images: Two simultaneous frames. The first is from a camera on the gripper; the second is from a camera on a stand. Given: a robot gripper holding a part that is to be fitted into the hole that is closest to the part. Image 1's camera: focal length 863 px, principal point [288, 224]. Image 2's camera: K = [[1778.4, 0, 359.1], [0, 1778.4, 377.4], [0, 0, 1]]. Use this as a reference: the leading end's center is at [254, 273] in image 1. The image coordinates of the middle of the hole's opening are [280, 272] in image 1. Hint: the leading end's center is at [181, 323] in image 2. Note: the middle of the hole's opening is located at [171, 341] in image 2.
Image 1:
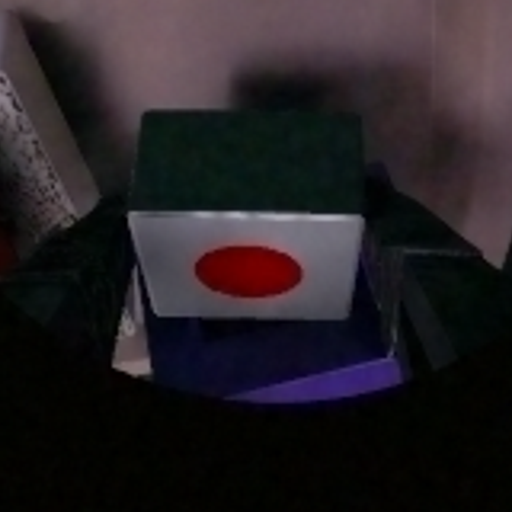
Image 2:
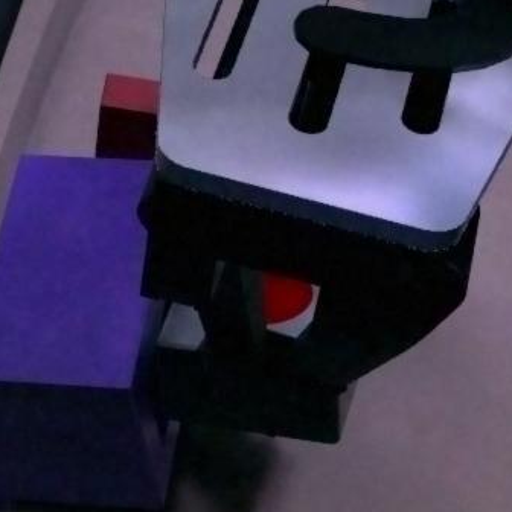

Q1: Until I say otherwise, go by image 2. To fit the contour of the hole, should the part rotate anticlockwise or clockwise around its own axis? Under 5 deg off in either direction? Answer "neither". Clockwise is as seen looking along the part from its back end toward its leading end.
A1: anticlockwise
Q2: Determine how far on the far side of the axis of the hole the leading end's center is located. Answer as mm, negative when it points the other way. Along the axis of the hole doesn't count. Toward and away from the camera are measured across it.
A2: 3
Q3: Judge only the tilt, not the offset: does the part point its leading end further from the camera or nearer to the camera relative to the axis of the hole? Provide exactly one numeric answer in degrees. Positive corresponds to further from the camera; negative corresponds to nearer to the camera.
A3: 2
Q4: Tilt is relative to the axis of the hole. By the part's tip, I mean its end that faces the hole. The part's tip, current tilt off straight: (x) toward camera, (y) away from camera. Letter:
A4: y
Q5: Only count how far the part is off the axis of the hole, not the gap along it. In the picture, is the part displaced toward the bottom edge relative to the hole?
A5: No
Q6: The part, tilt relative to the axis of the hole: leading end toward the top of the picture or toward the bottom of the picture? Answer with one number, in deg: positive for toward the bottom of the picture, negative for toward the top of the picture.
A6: -3
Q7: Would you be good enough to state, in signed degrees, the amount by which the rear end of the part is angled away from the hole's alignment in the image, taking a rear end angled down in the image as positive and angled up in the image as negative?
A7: +3°
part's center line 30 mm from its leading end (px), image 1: [245, 183]
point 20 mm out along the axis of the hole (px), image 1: [270, 218]
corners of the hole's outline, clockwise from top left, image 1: [176, 249], [360, 206], [390, 297], [193, 345]
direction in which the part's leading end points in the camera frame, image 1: [0.01, 0.55, 0.84]
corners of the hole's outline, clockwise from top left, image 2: [179, 233], [193, 298], [163, 450], [147, 389]
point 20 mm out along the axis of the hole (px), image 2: [269, 347]
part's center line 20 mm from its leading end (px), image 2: [277, 334]
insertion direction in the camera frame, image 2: [-0.99, -0.06, 0.10]
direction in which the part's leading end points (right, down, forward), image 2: [-0.98, -0.12, 0.14]
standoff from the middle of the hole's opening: 1 mm
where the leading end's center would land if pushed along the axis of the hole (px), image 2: [175, 322]
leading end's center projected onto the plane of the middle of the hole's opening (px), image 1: [254, 276]
